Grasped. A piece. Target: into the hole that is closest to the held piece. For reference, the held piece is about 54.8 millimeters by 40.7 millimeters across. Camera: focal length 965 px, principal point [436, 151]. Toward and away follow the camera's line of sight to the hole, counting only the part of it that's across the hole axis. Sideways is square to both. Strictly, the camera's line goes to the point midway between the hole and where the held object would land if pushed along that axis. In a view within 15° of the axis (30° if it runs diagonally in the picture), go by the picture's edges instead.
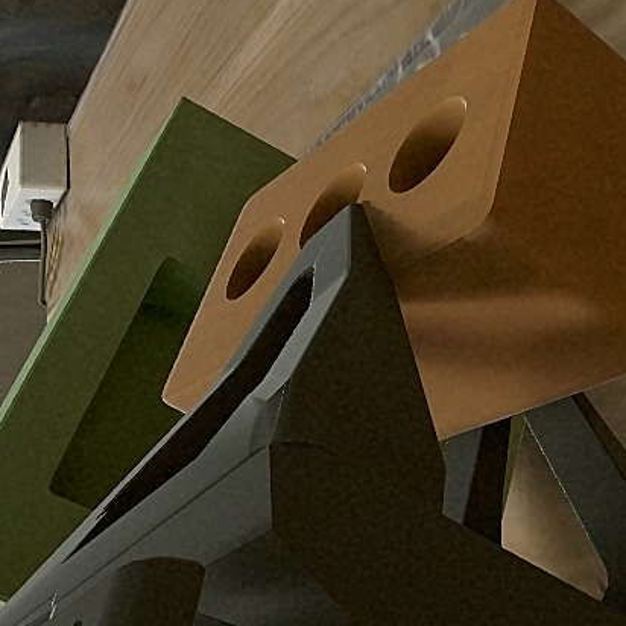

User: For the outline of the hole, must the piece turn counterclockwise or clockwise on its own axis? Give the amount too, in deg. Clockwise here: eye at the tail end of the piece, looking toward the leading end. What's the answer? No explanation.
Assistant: Counterclockwise, 1°

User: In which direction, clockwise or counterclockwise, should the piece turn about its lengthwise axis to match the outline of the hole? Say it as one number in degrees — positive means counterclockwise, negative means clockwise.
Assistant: 1

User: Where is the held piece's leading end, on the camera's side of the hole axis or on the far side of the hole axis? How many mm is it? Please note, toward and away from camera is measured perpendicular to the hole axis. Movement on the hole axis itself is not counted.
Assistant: Far side, 15 mm

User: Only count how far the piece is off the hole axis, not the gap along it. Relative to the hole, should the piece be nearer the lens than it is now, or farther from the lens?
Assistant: Nearer

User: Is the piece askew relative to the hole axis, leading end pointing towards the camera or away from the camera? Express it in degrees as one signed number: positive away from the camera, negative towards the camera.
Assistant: -11

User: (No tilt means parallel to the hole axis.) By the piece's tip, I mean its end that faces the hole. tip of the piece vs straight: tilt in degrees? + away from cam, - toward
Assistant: -11°
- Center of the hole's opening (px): [198, 404]
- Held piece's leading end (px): [277, 337]
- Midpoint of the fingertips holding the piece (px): [423, 282]
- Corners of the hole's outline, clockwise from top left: [165, 254], [324, 334], [234, 568], [45, 490]
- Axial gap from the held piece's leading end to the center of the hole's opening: 24 mm
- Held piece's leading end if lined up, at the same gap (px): [231, 385]
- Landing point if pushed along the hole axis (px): [242, 359]
